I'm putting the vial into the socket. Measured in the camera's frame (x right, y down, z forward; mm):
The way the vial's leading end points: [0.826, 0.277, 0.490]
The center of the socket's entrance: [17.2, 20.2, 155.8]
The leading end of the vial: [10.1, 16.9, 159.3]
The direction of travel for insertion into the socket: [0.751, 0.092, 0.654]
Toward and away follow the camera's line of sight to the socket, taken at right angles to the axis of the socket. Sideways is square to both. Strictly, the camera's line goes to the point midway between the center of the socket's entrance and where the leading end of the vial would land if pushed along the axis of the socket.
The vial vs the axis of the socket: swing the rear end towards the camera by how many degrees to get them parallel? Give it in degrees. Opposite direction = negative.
9
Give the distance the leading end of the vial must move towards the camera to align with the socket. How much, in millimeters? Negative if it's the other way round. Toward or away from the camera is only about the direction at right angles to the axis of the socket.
7.1
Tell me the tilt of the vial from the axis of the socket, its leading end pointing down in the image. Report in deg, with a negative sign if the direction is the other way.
12
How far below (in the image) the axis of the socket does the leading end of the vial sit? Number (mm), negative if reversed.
-3.5
